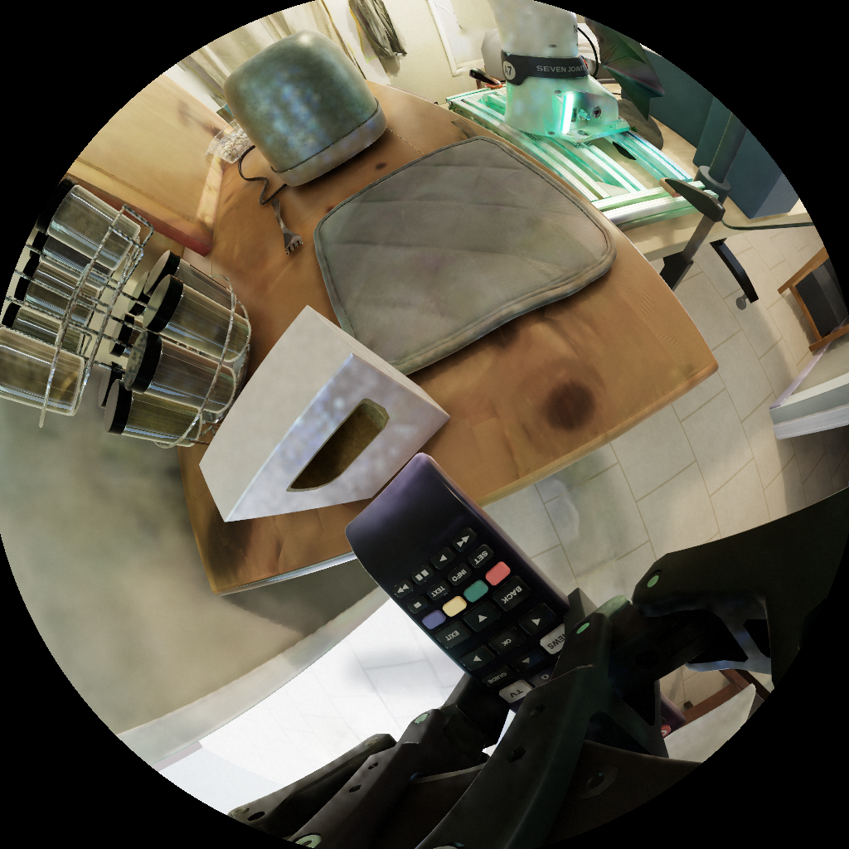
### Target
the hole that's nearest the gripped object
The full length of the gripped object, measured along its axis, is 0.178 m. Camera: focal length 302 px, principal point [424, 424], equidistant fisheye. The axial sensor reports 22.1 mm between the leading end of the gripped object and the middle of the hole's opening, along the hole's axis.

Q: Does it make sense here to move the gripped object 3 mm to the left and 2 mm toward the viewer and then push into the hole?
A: Yes. It's already straight, so go ahead.
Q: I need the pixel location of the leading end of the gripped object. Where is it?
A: [385, 490]
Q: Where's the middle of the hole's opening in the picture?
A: [342, 451]
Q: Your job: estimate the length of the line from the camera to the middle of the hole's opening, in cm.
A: 11.8 cm
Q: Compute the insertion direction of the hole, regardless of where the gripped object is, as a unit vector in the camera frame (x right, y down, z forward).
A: [-0.66, -0.69, 0.30]
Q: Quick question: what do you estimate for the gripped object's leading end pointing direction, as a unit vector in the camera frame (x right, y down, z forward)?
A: [-0.66, -0.69, 0.30]
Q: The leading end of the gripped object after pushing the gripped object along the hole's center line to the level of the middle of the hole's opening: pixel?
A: [350, 447]
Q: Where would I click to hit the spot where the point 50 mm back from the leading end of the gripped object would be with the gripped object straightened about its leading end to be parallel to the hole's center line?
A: [476, 590]
